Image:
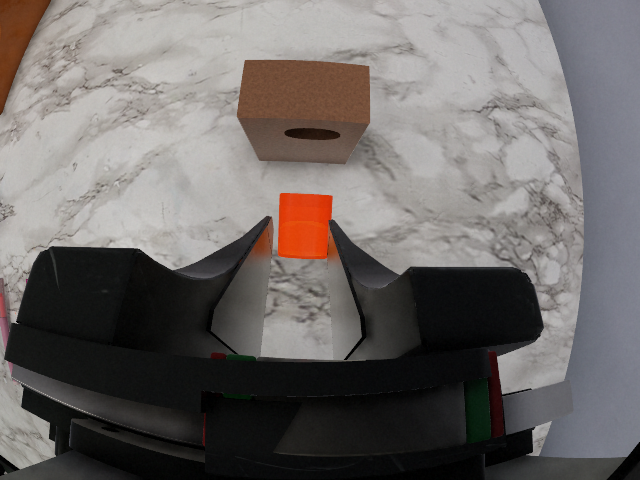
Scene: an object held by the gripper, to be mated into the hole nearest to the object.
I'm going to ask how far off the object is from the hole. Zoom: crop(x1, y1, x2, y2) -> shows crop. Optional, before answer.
crop(240, 100, 430, 290)
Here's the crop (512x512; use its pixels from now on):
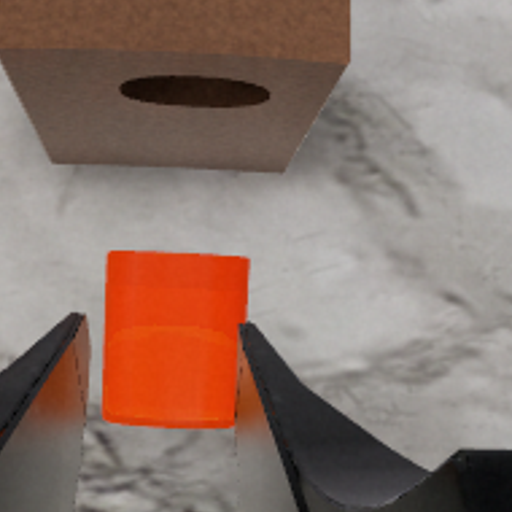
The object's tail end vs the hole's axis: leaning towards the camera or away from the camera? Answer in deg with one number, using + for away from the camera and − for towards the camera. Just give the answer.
+6.4
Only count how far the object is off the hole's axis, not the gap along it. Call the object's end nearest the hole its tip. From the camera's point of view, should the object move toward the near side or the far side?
Toward the near side.
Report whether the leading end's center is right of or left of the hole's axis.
Left
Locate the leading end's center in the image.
(178, 254)
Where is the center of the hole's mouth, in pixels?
(194, 92)
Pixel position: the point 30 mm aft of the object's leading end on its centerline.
(171, 417)
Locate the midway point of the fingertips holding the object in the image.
(175, 312)
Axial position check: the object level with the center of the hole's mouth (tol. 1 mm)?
No
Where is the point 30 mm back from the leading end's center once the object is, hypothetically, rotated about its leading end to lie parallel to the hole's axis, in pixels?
(171, 419)
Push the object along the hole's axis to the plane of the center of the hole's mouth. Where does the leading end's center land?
(185, 100)
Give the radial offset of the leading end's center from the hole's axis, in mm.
4.7 mm
